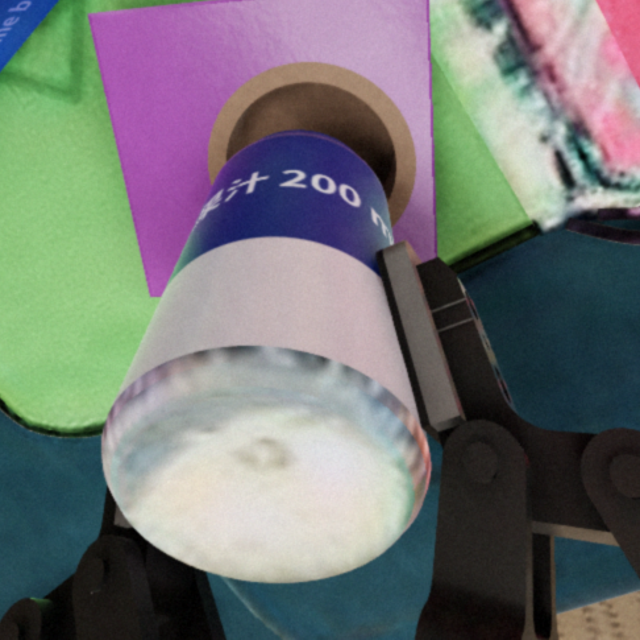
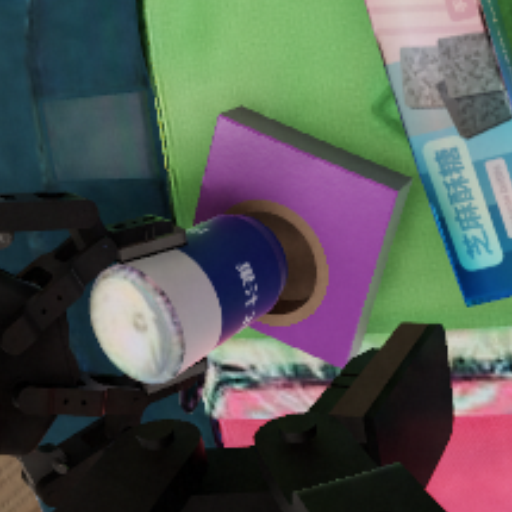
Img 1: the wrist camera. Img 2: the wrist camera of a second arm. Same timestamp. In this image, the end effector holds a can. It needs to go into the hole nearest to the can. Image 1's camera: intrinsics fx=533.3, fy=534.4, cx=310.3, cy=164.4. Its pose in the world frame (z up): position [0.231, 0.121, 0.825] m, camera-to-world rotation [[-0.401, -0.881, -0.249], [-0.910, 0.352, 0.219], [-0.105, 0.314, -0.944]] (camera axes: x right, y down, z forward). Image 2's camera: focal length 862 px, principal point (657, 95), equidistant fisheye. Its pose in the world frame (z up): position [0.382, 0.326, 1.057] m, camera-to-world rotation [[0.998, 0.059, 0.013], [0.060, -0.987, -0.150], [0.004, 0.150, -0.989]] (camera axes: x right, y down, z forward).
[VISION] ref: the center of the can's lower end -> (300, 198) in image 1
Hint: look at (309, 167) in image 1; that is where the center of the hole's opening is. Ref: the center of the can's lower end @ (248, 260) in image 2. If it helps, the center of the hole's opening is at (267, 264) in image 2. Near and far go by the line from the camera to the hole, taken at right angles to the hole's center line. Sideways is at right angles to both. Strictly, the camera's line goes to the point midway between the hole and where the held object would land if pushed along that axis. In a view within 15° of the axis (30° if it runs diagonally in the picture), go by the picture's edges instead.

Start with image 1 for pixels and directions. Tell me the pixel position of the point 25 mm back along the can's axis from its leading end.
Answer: (294, 240)
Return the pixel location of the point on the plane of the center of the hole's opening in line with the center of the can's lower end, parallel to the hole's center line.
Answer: (303, 188)
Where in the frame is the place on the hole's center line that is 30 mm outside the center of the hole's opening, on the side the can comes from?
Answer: (299, 200)
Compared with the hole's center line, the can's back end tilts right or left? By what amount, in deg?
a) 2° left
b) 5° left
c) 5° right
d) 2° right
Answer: c
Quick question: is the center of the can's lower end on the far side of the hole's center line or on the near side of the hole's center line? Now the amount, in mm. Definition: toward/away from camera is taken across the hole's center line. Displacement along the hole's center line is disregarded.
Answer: Far side, 7.9 mm
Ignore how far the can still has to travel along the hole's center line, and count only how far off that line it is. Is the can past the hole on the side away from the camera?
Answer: Yes
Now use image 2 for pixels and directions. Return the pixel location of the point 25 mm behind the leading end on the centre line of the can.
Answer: (222, 275)
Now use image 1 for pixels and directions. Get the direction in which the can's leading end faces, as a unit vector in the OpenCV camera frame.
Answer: [0.05, -0.43, 0.90]
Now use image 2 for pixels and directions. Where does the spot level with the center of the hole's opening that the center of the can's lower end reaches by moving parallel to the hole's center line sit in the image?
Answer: (256, 254)
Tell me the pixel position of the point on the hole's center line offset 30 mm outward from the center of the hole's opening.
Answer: (243, 283)
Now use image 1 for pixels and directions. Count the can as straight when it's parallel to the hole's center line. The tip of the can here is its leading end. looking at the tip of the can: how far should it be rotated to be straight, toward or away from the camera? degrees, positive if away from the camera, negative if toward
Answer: +6°
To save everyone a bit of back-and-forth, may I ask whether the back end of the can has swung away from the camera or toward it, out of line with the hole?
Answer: Away
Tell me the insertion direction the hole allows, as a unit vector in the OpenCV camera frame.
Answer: [0.10, -0.31, 0.94]
